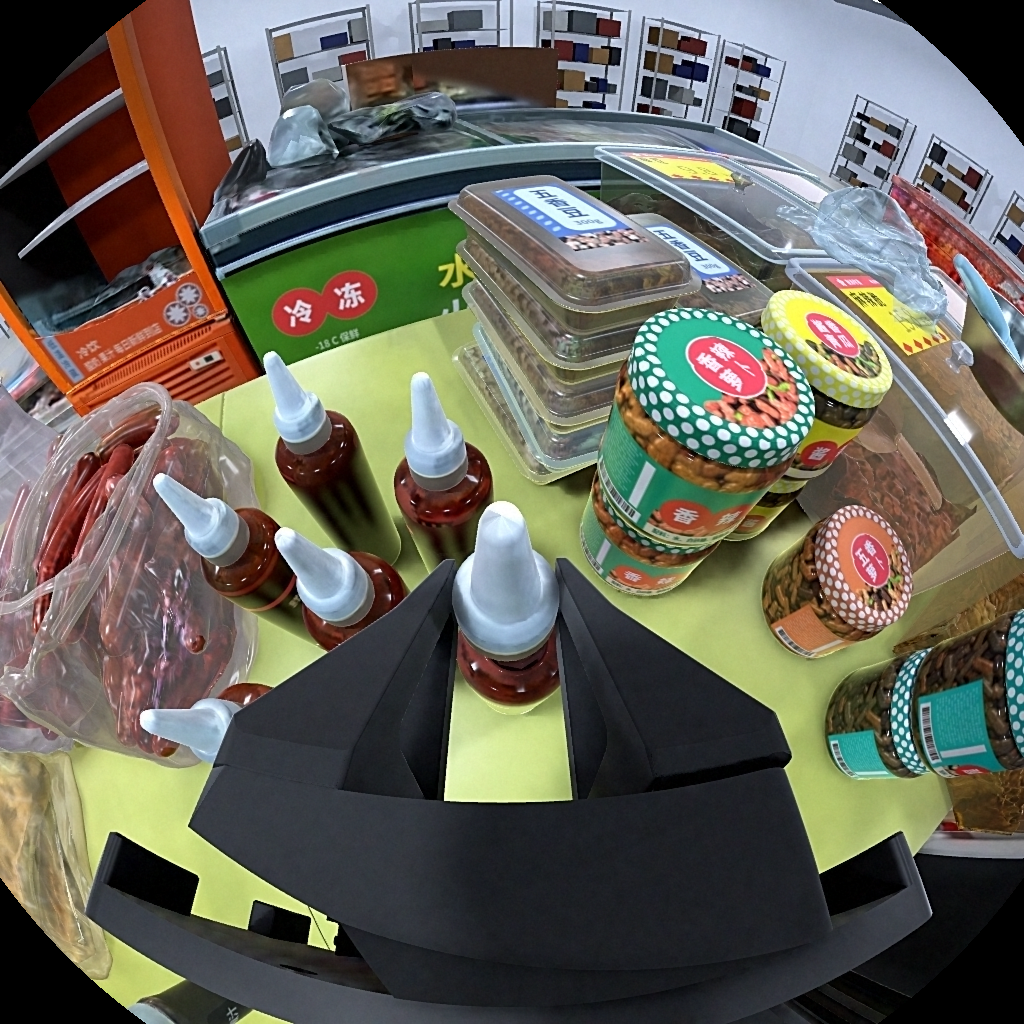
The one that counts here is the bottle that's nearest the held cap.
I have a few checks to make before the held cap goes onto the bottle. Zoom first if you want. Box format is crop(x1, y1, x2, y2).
crop(370, 430, 630, 690)
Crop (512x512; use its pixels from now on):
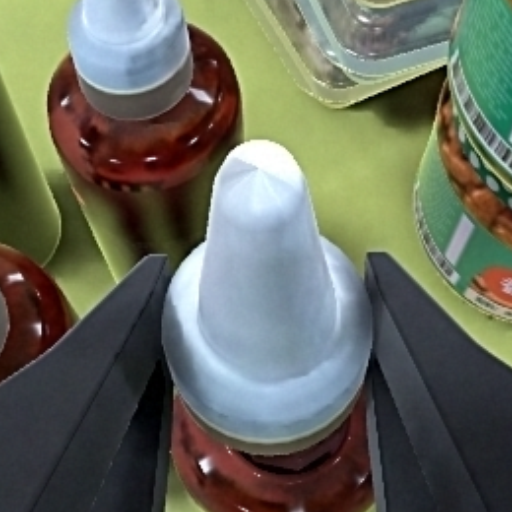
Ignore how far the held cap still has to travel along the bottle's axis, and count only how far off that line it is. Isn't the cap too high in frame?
No
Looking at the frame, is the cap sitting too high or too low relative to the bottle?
Too low
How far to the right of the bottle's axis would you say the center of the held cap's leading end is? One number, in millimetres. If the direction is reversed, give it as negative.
-3
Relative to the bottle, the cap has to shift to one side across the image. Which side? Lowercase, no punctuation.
right
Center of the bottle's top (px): (288, 395)
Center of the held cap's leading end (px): (269, 362)
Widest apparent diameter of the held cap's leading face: 191 px
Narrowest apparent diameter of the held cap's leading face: 181 px
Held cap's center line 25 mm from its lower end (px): (267, 306)
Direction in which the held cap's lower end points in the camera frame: [0.00, 0.49, 0.87]
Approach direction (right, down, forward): [0.00, 0.48, 0.88]
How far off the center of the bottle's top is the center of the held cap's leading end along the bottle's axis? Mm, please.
Can't tell exactly when looking along the axis: probably 20 to 37 mm. A look from the side would settle it.
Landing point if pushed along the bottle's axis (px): (270, 404)
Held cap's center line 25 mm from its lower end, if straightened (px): (267, 307)
